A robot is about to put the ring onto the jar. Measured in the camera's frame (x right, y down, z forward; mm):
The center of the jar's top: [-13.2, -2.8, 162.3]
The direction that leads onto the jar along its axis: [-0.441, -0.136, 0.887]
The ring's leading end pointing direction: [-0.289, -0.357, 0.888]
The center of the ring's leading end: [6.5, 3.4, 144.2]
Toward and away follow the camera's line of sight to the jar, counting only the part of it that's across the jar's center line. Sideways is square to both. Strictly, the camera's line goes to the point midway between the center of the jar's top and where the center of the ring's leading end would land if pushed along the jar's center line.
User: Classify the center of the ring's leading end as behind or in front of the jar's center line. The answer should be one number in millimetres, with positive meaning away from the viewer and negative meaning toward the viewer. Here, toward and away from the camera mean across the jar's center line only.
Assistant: 10

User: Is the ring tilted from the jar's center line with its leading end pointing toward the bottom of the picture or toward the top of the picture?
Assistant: up

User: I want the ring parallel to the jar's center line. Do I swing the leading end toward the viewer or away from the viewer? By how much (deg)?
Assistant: toward, 4°
